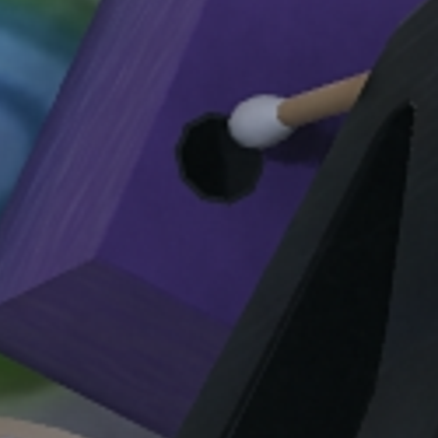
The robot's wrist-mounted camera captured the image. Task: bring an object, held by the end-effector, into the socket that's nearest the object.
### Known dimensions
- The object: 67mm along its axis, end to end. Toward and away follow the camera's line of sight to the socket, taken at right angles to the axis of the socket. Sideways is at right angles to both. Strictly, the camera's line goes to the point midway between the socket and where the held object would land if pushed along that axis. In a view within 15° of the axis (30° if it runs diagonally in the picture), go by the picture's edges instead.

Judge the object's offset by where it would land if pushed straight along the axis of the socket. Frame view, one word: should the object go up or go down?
down
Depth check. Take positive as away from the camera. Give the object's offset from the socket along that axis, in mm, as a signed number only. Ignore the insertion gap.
+2.1
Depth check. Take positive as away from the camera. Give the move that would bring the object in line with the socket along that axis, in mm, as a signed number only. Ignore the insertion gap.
-2.1
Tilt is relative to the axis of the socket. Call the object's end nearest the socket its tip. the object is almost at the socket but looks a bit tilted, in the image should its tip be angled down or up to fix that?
its tip should be angled down.
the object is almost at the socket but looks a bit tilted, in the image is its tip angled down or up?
its tip is angled up.
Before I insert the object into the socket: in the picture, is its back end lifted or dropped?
Dropped
